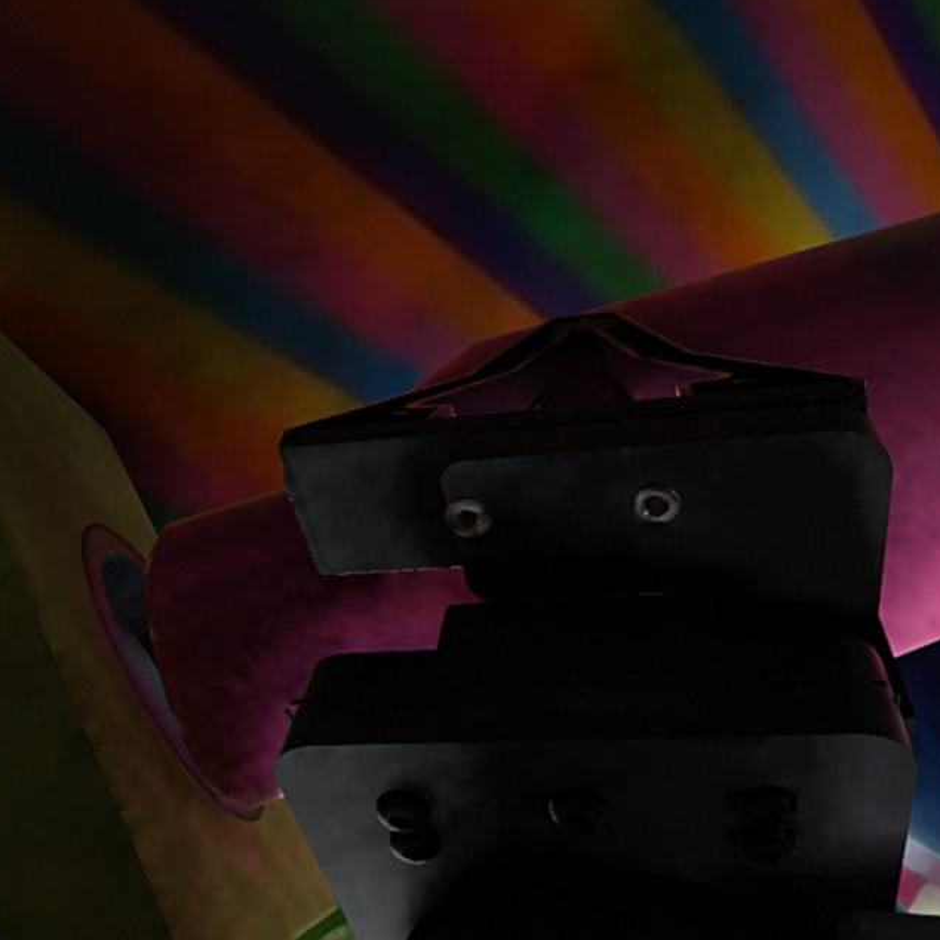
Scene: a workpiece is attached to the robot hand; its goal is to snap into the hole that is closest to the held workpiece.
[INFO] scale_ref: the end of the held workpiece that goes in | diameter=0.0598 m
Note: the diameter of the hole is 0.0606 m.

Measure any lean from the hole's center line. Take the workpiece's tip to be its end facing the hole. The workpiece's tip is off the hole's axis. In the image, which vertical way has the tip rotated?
Up
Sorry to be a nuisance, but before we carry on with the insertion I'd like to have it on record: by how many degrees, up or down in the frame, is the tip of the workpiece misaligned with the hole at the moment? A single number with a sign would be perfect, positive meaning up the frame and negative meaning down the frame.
+12°
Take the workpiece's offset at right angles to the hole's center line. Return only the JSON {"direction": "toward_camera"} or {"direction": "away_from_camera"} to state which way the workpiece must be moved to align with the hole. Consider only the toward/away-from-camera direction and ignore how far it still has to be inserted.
{"direction": "away_from_camera"}
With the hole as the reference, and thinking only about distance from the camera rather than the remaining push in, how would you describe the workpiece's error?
Closer to the camera than the target
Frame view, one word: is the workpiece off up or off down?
down
